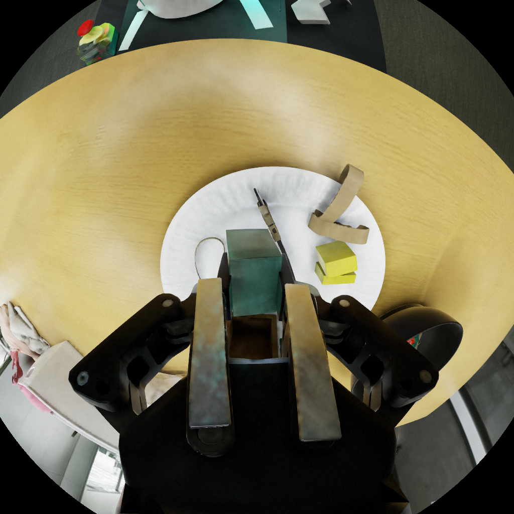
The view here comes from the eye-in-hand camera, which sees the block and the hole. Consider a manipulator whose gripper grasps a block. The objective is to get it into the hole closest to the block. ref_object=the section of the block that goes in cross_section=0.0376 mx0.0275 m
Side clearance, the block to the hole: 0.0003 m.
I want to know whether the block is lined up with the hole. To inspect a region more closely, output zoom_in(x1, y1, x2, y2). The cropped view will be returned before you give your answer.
zoom_in(170, 180, 370, 380)
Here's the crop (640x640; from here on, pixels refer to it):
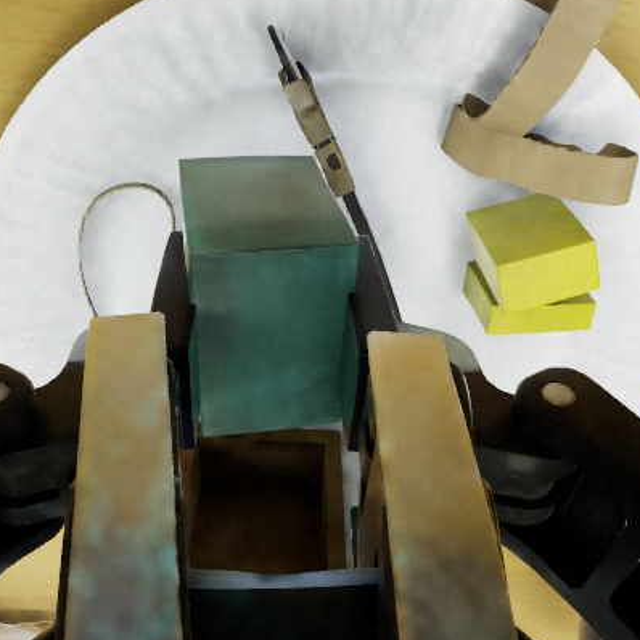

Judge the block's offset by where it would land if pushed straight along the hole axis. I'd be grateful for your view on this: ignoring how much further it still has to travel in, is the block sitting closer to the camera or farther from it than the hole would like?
farther

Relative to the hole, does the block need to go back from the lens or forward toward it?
Forward toward the lens, 22.4 mm.

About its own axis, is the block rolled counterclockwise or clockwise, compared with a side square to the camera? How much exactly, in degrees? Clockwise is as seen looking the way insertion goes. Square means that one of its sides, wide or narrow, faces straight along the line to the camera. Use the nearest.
Counterclockwise, 8°

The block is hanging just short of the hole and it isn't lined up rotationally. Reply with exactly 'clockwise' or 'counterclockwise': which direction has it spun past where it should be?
counterclockwise

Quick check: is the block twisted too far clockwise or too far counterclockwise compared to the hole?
counterclockwise

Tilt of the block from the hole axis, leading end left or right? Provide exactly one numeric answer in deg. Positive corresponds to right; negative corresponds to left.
0

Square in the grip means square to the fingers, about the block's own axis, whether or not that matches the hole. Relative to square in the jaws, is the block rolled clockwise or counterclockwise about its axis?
Counterclockwise

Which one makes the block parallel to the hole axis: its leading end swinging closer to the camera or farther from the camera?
Closer

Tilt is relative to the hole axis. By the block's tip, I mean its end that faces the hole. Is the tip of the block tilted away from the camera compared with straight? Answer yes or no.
yes

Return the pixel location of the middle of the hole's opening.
(255, 504)

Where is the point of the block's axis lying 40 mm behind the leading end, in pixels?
(259, 196)

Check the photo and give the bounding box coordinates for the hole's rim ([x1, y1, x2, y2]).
[169, 436, 328, 584]

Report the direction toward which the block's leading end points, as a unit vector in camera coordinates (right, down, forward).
[-0.02, 0.87, 0.49]

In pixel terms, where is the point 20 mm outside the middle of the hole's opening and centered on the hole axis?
(254, 430)

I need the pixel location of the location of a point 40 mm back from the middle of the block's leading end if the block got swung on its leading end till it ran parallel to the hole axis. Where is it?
(259, 190)
